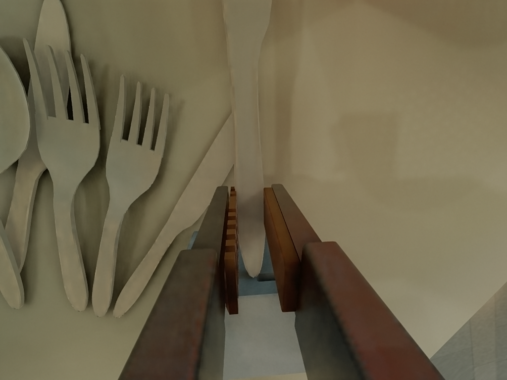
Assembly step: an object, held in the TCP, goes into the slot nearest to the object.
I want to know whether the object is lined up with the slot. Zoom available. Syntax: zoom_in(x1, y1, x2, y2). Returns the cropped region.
zoom_in(200, 190, 320, 310)
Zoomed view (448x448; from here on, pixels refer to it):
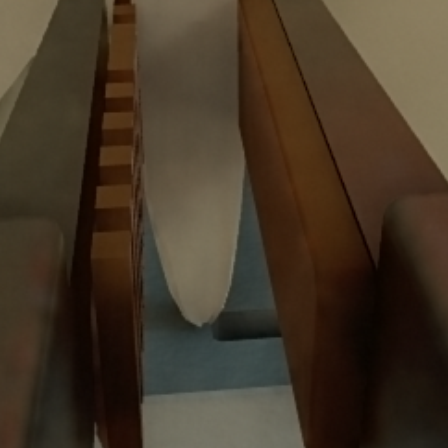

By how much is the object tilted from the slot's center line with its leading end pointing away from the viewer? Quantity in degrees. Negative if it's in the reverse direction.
0

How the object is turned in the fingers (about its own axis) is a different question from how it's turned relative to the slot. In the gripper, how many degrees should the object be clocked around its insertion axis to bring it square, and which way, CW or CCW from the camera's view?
19° CW

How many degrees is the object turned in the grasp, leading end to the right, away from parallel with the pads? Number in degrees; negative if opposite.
+1

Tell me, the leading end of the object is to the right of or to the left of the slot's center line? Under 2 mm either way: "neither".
Left

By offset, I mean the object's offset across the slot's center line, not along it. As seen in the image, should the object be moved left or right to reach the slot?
Right

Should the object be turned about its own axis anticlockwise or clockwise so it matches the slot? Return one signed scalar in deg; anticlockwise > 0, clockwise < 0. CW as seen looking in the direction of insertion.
-19

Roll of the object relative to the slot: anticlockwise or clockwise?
Anticlockwise
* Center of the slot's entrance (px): [267, 323]
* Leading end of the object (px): [201, 317]
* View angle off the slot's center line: 47°
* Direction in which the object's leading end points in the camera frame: [0.04, 0.94, 0.34]
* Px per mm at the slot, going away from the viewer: 6.7

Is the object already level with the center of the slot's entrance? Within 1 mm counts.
Yes
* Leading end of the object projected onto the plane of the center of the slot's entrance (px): [201, 321]
